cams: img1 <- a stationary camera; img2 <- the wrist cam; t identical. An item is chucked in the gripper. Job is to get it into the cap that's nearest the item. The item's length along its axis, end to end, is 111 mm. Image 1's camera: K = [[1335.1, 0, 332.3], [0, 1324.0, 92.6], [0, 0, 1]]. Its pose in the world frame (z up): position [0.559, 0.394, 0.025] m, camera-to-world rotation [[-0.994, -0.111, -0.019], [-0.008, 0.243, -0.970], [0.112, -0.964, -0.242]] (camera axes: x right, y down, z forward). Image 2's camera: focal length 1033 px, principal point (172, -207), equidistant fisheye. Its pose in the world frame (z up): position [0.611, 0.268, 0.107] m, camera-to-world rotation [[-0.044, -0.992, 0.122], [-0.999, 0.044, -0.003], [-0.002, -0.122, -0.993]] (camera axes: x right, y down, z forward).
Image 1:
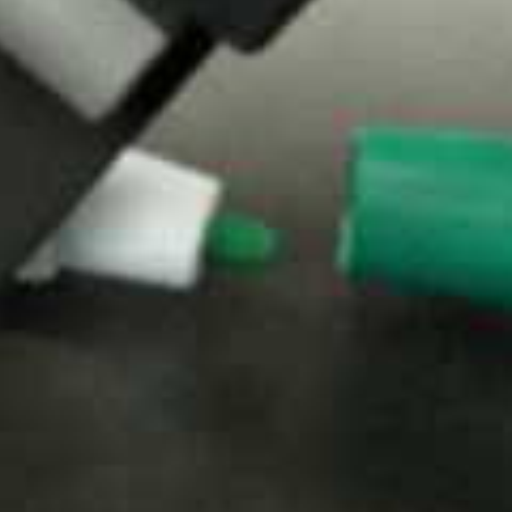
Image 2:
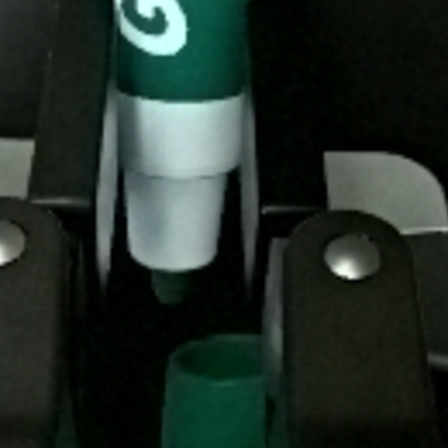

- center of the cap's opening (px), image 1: (350, 201)
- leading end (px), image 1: (275, 253)
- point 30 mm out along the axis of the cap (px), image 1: (59, 170)
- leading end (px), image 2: (171, 300)
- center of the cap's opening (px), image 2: (231, 356)
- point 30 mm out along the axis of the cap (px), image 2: (222, 135)
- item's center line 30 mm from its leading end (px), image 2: (178, 85)
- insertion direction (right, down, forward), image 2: [0.04, 0.99, -0.12]
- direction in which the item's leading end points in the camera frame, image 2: [-0.03, 1.00, 0.01]
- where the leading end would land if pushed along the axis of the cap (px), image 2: (173, 347)
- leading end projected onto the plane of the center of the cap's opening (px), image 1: (346, 261)

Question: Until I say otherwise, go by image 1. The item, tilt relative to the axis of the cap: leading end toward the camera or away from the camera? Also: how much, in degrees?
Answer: toward, 1 degree

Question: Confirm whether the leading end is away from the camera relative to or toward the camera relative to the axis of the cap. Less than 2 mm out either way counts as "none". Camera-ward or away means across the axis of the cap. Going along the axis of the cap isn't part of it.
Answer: toward

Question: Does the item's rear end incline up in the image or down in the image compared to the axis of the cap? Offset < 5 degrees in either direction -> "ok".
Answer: up

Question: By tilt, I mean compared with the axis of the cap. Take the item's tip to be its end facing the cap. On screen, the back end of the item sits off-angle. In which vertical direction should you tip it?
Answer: Down
